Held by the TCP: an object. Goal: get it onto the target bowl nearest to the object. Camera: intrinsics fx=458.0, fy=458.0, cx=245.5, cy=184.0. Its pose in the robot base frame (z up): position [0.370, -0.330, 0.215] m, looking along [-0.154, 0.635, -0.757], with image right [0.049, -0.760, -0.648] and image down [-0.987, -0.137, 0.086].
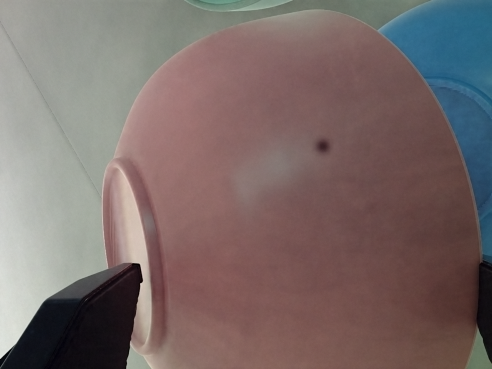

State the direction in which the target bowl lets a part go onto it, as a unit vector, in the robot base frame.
[0.00, 0.00, -1.00]

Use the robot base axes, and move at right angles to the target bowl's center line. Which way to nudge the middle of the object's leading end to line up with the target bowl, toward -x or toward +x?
+x

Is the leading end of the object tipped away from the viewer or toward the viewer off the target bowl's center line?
toward

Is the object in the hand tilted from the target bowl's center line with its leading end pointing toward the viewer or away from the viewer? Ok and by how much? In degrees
toward, 21 deg

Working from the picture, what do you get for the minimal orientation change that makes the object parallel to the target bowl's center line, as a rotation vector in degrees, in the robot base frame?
[21, 5, 0]

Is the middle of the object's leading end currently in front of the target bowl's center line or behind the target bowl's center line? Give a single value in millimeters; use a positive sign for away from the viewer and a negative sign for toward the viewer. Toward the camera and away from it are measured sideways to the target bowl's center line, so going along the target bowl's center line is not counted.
33.2

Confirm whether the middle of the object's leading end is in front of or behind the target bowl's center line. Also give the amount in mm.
behind, 33.2 mm

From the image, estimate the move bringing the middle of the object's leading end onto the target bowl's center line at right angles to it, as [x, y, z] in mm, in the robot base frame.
[23.4, -27.0, 0.0]

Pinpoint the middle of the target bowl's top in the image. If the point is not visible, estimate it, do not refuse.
[421, 158]

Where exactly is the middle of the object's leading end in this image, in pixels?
[298, 224]

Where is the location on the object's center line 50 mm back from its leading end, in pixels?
[151, 250]

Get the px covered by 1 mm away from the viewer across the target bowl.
3.0

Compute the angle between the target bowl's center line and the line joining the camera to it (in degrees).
20 deg

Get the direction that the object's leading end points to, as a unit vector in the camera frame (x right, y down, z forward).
[0.88, -0.11, 0.47]

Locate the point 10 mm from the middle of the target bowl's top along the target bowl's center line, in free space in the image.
[410, 159]

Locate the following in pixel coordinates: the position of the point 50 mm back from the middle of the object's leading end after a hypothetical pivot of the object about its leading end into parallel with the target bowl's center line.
[185, 254]
